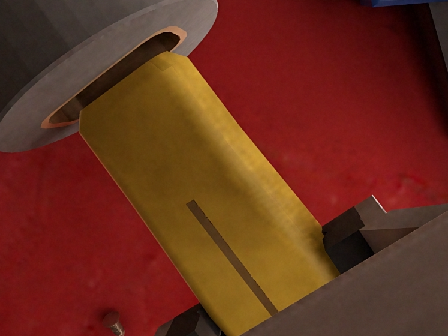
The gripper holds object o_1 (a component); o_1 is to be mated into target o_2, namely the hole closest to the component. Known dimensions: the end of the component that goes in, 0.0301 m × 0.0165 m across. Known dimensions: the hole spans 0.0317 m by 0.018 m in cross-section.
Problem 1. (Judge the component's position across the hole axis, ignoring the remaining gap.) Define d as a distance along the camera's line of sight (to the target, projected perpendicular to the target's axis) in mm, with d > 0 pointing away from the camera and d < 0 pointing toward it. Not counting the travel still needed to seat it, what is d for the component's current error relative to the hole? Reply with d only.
-2.3
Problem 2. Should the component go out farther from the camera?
Yes
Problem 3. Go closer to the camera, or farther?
Farther.
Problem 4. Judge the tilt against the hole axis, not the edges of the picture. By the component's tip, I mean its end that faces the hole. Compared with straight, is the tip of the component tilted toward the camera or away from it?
The tip is tilted 10° toward the camera.
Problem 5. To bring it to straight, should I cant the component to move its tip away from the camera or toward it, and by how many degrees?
Tip away from the camera, 10°
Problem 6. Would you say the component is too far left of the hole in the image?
No
